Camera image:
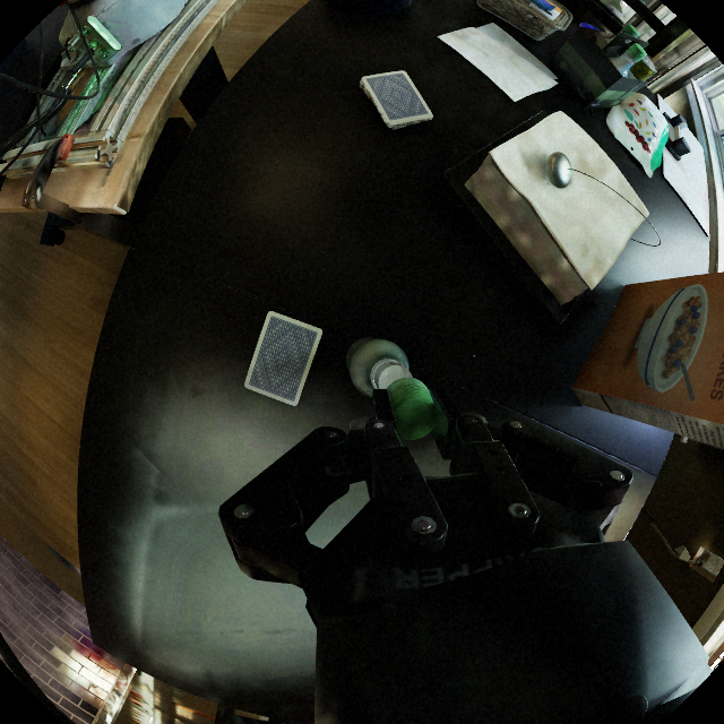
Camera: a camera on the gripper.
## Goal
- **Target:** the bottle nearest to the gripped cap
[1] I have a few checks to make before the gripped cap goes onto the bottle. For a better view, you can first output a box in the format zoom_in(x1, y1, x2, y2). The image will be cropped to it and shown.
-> zoom_in(330, 320, 450, 440)
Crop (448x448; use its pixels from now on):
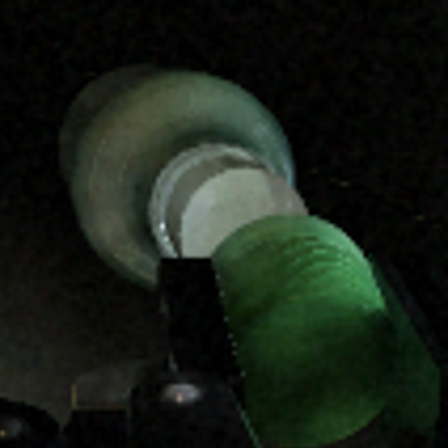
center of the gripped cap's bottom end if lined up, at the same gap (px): (264, 249)

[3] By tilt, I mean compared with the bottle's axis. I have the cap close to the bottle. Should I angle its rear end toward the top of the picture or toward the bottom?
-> Top

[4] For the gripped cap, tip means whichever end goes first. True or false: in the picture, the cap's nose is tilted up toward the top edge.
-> True

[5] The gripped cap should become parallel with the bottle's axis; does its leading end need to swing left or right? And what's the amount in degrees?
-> 2° left
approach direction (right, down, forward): [-0.08, -0.09, 0.99]

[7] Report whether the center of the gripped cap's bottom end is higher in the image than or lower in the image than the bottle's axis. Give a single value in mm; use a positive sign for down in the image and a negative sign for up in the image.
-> 6.0

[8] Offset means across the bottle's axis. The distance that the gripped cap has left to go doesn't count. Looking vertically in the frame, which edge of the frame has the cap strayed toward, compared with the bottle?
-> The bottom edge
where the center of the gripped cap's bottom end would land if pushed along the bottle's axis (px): (262, 270)
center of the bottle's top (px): (245, 233)

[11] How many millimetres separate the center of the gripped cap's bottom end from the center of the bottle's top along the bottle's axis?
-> Can't tell exactly when looking along the axis: probably 1 to 21 mm. A side view would settle it.
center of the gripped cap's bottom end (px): (282, 289)
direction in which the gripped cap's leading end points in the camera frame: [-0.04, -0.40, 0.92]
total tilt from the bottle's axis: 18°
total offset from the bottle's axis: 6.6 mm
